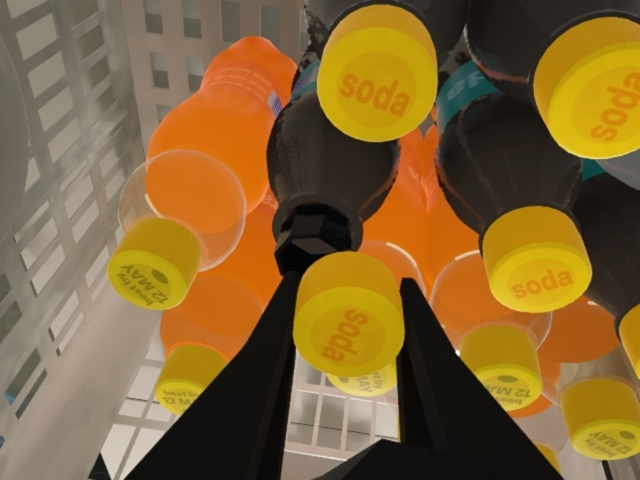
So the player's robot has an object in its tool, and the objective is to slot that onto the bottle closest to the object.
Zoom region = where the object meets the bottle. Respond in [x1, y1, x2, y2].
[140, 100, 450, 410]
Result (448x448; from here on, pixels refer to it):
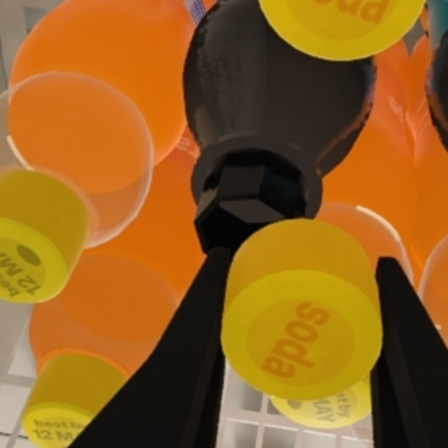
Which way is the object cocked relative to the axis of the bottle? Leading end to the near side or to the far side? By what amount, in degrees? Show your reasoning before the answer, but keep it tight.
If it were straight, the object would be seen about 45° from end-on
It's seen about 33° from end-on
Its rear end leans 45 - 33 = 12° to the near side, so its leading end points to the far side
Final answer: Far side, 12 degrees
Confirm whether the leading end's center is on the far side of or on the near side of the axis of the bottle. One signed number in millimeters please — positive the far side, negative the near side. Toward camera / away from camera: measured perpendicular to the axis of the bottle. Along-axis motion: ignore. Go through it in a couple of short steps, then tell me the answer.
Leading end at (300,282), bottle at (246,235)
Gap along the axis ≈ 15.2 mm
Pushed straight on, it lands at (307,230)
Its miss has a component of 14.7 px to the near side
Scale that way ≈ 3.58 px/mm
Offset = 14.7 / 3.58 = 4.1 mm
Final answer: -4.1
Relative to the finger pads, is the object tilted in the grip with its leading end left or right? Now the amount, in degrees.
0 degrees
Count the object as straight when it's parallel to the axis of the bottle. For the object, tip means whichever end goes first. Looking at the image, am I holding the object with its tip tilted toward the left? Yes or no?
Yes
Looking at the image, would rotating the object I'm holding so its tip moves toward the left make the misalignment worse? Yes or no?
Yes
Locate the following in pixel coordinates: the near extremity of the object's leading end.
(311,218)
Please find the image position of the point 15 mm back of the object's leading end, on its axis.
(301,329)
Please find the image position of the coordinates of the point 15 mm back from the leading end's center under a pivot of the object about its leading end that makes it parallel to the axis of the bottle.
(293,342)
